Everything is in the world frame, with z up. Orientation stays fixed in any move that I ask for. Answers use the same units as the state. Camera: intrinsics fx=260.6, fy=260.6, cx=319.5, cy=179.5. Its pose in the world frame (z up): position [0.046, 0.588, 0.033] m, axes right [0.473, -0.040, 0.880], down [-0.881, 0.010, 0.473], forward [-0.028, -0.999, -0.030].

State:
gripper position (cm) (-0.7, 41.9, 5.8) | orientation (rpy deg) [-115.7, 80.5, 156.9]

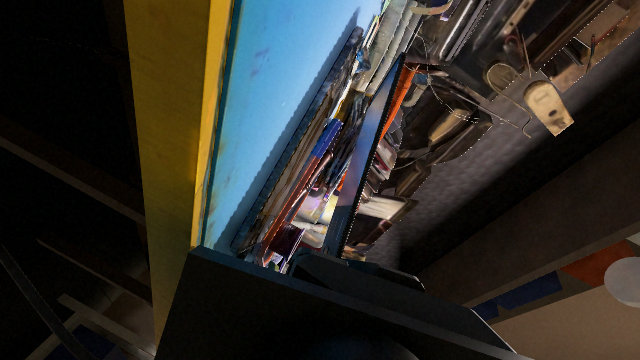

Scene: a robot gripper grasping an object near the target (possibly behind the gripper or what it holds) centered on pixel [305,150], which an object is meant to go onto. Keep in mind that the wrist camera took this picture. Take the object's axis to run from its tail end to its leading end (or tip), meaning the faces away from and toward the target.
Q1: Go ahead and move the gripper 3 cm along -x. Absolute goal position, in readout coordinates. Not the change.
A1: (-3.7, 41.9, 5.8)
